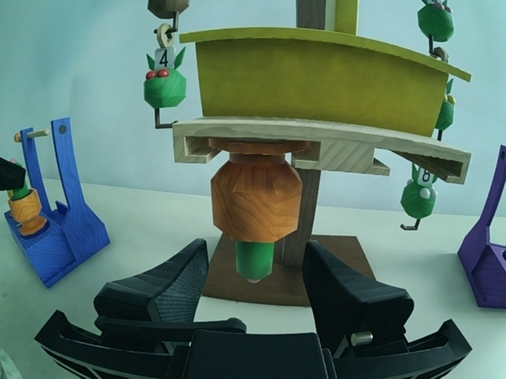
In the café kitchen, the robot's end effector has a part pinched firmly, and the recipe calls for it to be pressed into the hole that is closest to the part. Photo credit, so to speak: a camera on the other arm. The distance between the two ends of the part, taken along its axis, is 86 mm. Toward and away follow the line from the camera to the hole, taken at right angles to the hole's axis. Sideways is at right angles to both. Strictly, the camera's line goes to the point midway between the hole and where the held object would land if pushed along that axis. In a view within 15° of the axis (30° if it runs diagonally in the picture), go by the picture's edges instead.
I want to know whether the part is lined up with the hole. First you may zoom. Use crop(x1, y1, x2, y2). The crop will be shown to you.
crop(0, 140, 120, 260)
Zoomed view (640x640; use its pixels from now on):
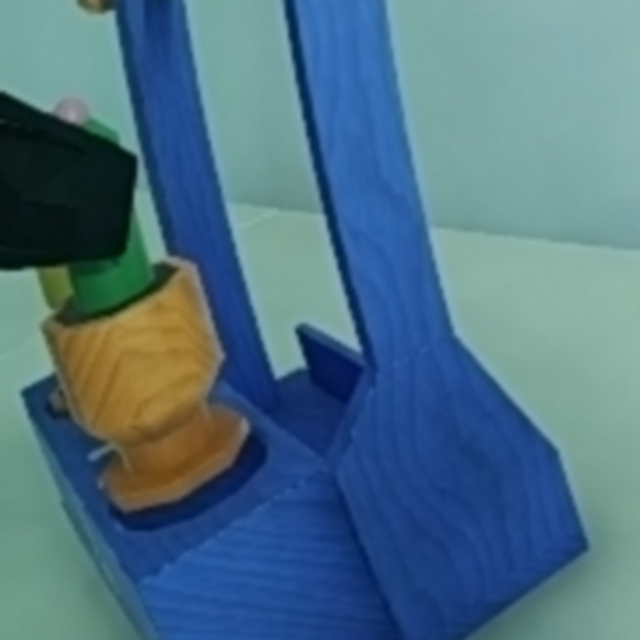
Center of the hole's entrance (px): (188, 475)
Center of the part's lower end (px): (176, 462)
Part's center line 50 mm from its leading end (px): (105, 258)
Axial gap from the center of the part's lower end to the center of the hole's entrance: 3.2 mm
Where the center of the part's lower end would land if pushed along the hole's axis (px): (181, 474)
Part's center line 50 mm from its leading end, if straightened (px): (106, 258)
